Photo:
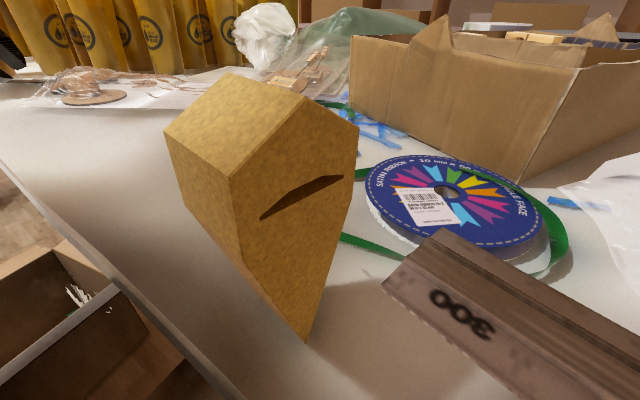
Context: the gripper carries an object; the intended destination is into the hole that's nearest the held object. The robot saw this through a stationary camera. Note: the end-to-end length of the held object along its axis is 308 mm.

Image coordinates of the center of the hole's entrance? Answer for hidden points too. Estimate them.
(306, 190)
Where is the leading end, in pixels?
(415, 250)
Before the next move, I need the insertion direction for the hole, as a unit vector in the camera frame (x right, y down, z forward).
[-0.71, -0.42, 0.57]
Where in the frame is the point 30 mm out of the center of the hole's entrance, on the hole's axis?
(394, 241)
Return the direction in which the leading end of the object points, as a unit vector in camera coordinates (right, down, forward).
[-0.70, -0.47, 0.55]
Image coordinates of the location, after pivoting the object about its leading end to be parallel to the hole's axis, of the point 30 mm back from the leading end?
(547, 326)
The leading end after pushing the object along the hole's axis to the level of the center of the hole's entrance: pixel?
(328, 200)
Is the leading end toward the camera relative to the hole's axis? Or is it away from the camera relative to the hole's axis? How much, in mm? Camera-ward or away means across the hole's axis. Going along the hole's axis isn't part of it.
away, 12.5 mm
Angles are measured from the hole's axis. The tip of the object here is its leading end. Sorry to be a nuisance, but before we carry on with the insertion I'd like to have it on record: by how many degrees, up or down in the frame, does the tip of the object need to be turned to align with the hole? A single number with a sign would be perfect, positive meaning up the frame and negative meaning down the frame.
-3°
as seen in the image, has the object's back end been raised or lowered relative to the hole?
it's been lowered.
